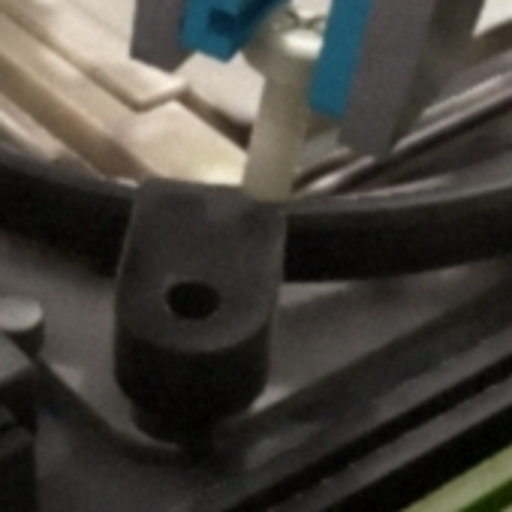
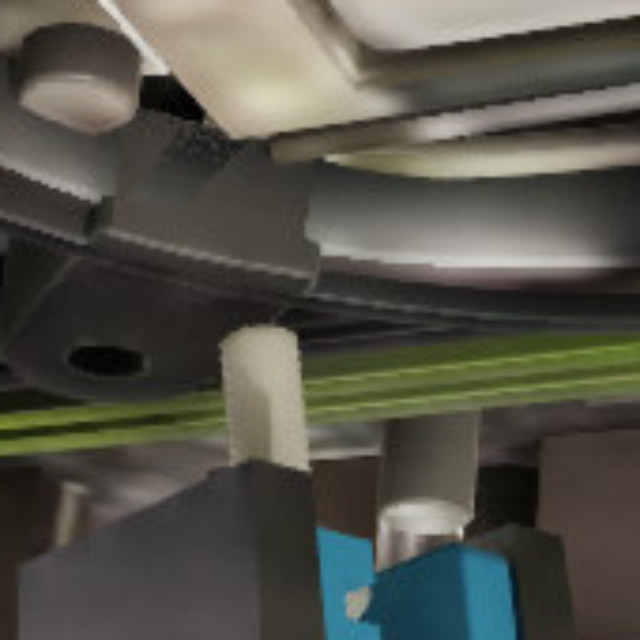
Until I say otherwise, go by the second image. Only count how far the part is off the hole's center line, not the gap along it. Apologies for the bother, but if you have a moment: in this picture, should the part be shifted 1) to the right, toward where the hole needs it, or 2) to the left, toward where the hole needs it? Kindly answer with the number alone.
2
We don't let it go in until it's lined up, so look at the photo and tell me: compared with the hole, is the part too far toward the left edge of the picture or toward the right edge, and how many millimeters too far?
Toward the right edge, 7.7 mm
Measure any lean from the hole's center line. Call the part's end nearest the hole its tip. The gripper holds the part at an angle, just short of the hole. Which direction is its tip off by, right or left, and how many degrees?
Left, 8.8 degrees
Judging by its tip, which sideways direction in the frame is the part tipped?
Left
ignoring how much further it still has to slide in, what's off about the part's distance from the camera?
it's too close
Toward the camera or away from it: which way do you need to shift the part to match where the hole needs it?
Away
